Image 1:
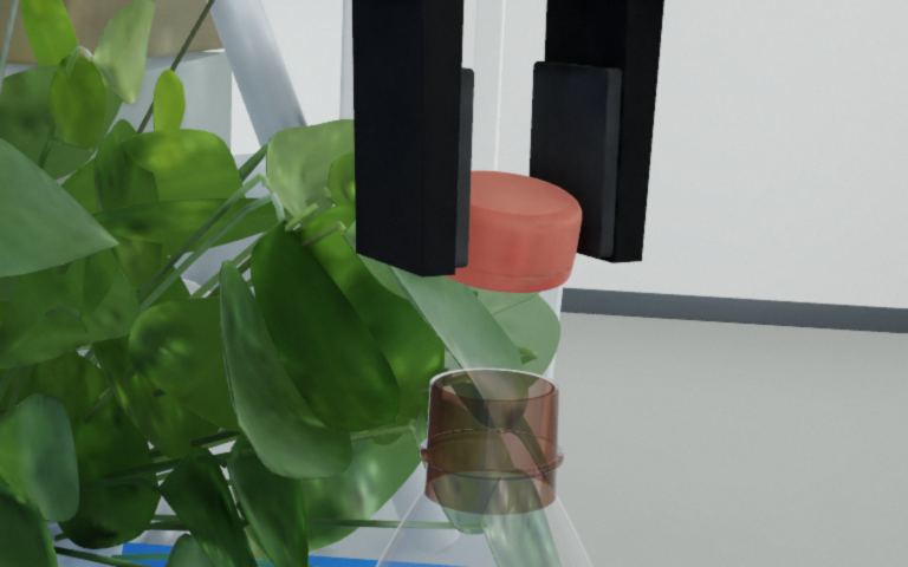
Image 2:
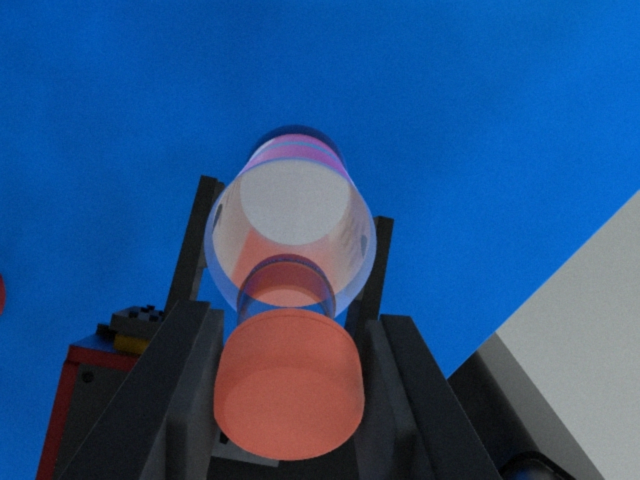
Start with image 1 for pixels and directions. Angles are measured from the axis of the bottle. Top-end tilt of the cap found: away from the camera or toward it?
The top end is tilted 10° toward the camera.
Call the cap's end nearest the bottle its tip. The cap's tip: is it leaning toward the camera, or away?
away
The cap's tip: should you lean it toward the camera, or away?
toward
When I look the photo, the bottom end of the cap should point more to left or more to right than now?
right
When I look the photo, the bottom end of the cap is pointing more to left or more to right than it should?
left
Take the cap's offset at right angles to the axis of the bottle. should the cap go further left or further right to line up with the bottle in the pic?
further right
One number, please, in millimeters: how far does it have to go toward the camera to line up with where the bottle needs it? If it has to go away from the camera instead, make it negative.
+4.7 mm
